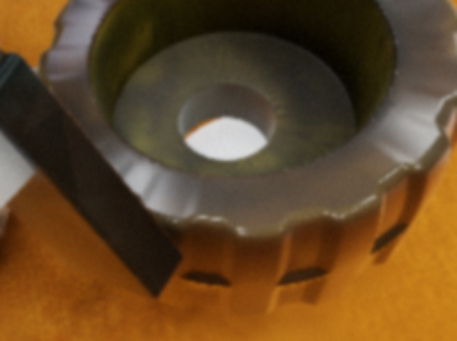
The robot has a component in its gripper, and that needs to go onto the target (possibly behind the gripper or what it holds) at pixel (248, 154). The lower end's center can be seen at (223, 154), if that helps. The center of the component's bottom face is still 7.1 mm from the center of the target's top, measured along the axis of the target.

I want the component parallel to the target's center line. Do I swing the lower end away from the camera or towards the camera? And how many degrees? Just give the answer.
towards, 3.3 degrees
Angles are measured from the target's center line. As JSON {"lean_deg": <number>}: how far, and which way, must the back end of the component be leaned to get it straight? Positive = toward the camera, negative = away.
{"lean_deg": -3.3}
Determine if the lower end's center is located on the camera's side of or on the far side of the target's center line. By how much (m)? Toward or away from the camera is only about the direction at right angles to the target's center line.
camera's side, 0.0041 m
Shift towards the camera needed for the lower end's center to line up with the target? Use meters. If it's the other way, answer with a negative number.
-0.0041
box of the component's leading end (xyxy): [61, 24, 422, 318]
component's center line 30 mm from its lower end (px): (229, 58)
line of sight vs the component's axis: 28.4 degrees
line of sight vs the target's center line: 31.5 degrees
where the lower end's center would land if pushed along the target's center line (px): (225, 173)
